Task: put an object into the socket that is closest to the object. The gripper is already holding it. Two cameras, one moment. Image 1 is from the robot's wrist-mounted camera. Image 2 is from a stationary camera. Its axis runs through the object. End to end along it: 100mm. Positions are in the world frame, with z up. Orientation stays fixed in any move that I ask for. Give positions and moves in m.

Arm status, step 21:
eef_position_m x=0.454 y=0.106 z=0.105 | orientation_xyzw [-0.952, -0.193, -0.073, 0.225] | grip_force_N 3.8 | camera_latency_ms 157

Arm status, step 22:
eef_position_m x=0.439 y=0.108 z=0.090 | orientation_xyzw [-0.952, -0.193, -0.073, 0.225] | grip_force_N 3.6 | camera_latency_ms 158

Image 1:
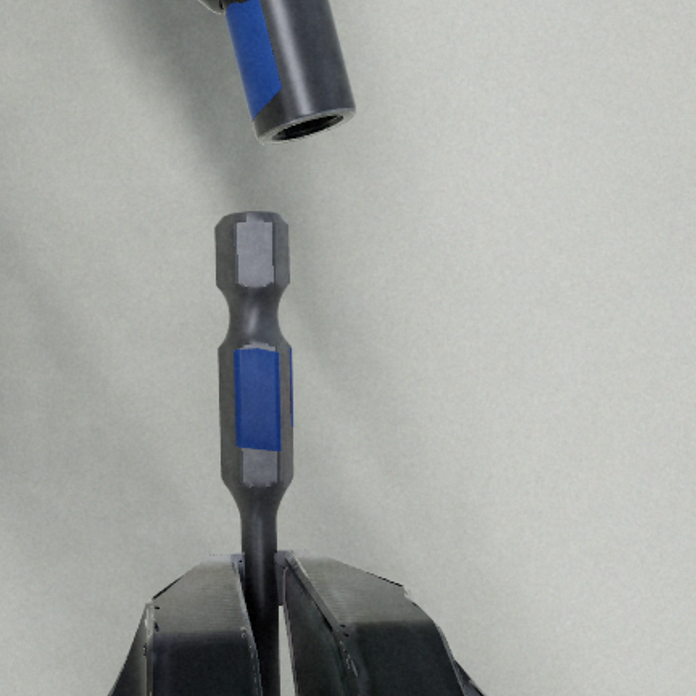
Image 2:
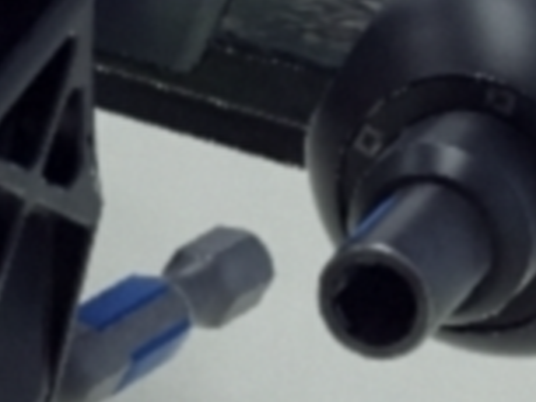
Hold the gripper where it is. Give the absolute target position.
x=0.439 y=0.108 z=0.090
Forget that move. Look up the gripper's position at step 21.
x=0.454 y=0.106 z=0.105
